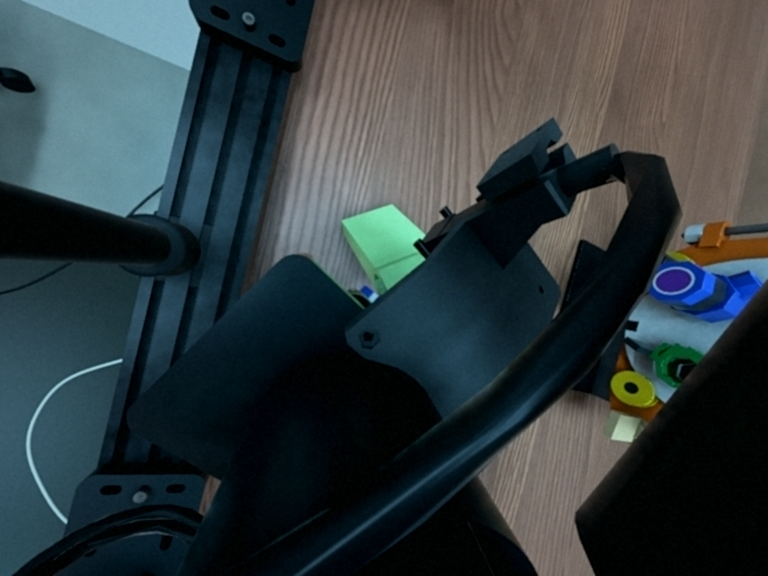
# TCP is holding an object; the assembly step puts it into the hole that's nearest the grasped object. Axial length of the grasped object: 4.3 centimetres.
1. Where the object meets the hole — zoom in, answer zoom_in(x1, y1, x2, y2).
zoom_in(330, 230, 430, 330)
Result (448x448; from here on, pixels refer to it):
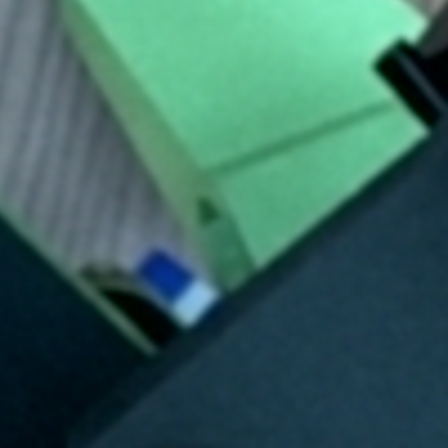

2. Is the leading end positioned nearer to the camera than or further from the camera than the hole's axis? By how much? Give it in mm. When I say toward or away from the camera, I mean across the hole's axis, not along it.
Can't tell exactly from this view: somewhere between 0.0 mm and 13.0 mm further. I'd look again from closer, or from another side.

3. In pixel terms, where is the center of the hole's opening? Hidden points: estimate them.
x=222, y=249

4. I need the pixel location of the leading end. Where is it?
x=193, y=282

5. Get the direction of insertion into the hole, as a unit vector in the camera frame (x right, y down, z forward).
[0.89, -0.37, 0.26]

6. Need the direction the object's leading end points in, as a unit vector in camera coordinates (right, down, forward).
[0.65, -0.74, 0.17]

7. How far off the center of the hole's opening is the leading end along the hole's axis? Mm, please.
5.4 mm

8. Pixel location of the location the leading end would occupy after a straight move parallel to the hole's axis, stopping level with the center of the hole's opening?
x=222, y=270
